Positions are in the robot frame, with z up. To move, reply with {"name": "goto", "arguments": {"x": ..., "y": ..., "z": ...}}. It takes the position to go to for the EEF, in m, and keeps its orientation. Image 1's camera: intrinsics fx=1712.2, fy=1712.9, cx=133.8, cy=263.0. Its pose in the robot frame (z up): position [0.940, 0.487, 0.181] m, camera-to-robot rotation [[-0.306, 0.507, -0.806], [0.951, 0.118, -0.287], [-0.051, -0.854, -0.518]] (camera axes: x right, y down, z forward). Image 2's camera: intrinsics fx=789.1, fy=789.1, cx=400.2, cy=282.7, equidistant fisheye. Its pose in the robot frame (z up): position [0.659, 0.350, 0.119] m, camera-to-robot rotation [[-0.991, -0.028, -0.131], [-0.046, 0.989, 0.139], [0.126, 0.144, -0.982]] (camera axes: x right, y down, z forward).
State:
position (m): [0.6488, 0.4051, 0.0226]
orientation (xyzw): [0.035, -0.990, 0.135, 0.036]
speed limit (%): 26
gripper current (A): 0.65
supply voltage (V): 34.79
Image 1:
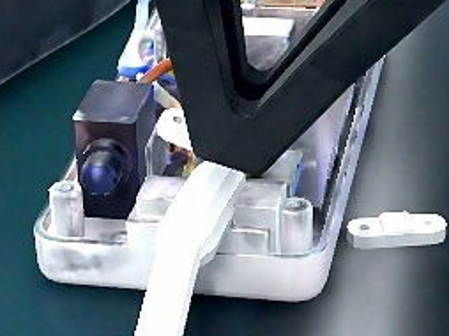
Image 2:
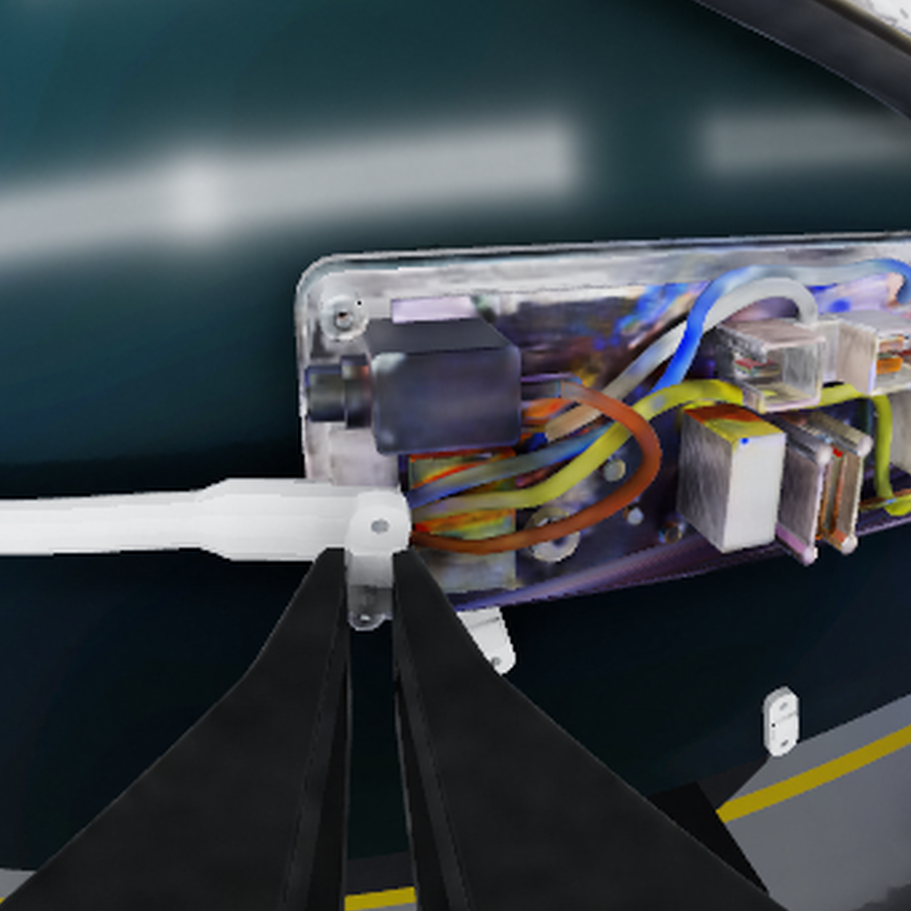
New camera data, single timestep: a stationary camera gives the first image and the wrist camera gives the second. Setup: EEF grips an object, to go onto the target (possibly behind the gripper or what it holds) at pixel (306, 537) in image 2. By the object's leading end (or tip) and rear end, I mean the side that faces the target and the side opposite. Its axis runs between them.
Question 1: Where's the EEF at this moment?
[0.6488, 0.4051, 0.0226]

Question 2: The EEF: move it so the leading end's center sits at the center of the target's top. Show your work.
Now at [0.6488, 0.4051, 0.0226]
Move by [0.0089, 0.0008, -0.0052]
x: 0.6488 + 0.0089 = 0.6577
y: 0.4051 + 0.0008 = 0.4059
z: 0.0226 - 0.0052 = 0.0174
So: {"name": "goto", "arguments": {"x": 0.6577, "y": 0.4059, "z": 0.0174}}
